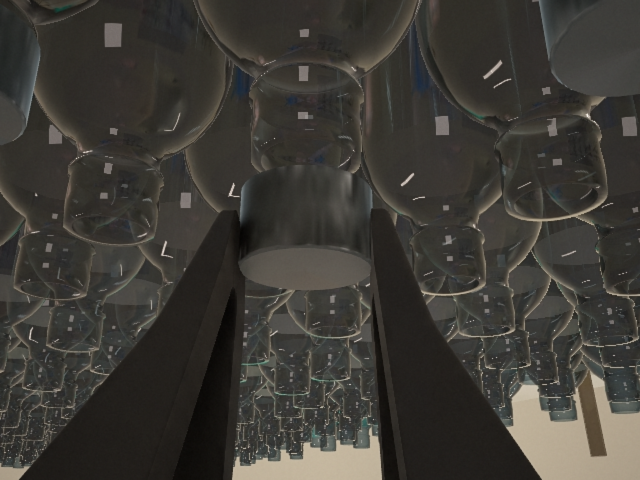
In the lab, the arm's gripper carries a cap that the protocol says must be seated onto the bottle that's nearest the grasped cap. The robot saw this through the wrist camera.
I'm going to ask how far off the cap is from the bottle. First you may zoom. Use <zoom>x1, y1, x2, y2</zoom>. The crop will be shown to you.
<zoom>200, 100, 410, 310</zoom>
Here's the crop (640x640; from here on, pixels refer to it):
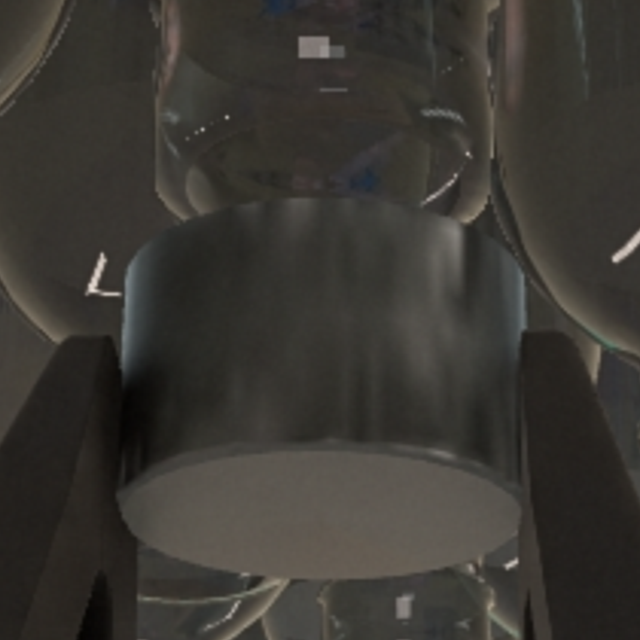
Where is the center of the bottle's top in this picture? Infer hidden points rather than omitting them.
[323, 190]
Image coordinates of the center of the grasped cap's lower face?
[325, 291]
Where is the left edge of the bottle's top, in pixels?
[154, 189]
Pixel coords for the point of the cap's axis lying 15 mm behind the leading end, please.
[323, 493]
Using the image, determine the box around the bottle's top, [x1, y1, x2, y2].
[155, 101, 489, 267]
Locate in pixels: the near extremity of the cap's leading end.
[326, 197]
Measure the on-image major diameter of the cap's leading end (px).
398 px
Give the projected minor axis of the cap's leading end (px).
172 px
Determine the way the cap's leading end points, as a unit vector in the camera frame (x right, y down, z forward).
[0.00, -0.93, 0.37]
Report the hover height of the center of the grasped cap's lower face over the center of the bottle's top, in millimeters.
9.1 mm
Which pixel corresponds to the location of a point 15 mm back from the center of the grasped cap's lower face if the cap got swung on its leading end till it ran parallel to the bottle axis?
[324, 492]
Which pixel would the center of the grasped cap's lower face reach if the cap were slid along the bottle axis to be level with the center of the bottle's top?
[326, 178]
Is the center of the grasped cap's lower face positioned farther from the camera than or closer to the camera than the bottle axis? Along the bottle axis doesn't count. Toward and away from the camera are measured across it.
closer
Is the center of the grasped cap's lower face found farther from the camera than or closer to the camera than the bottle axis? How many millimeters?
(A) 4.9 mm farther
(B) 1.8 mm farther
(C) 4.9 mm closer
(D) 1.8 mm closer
D
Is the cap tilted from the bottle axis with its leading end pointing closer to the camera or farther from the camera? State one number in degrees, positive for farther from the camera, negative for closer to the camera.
-1
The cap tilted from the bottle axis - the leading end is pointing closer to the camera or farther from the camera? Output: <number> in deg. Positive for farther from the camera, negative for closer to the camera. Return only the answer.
-1
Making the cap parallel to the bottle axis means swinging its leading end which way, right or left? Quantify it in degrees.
0 degrees
